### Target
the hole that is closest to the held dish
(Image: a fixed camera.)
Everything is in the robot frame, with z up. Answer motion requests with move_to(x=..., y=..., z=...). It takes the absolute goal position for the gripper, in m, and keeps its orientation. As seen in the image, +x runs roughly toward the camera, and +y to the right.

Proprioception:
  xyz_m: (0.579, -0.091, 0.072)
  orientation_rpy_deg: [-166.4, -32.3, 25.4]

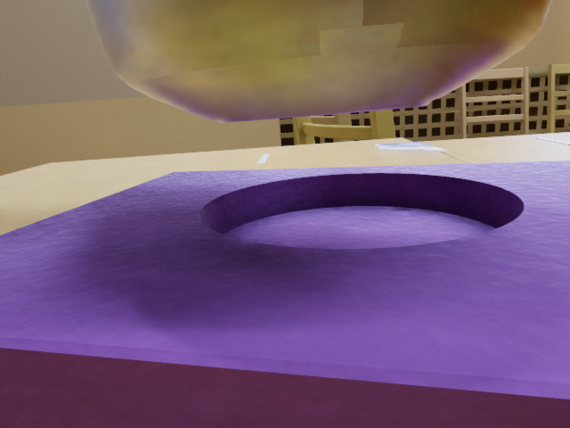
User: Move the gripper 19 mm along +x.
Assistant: move_to(x=0.598, y=-0.091, z=0.072)

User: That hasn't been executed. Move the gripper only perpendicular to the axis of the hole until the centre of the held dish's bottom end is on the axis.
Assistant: move_to(x=0.557, y=-0.085, z=0.072)
